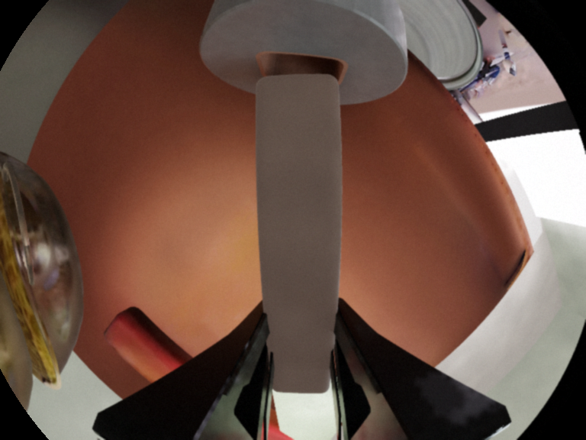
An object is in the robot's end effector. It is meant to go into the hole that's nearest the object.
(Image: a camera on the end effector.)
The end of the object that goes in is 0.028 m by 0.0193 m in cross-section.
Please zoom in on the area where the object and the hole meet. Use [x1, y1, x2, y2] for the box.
[140, 0, 480, 340]
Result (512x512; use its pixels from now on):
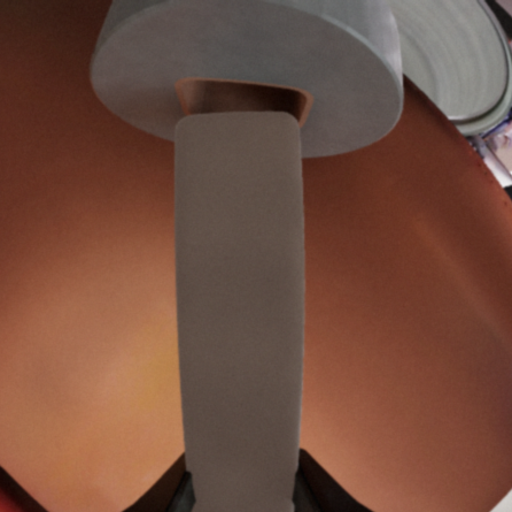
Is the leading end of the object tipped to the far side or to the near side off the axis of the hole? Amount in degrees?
1° to the near side
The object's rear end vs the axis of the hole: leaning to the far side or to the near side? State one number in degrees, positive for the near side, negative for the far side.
-1
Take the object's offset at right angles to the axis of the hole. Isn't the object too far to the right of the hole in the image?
No
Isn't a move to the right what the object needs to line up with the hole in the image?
Yes
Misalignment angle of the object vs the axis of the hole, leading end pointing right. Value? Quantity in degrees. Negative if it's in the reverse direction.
-8
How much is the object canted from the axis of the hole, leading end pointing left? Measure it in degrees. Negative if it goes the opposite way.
8
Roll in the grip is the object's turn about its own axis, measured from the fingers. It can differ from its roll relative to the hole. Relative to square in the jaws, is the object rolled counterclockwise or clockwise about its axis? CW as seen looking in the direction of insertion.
Counterclockwise
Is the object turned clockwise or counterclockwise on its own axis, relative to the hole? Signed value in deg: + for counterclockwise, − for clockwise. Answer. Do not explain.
2
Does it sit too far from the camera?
No.
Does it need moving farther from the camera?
Yes.
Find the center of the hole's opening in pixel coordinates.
(243, 104)
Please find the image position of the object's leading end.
(237, 123)
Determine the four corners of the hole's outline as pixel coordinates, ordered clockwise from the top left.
(178, 79), (310, 92), (296, 129), (190, 118)
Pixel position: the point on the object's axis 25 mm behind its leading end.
(239, 221)
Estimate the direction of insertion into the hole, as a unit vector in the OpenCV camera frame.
[0.12, -0.98, -0.15]
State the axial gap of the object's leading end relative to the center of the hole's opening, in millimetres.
6.8
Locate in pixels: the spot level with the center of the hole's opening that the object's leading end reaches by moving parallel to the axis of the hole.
(240, 100)
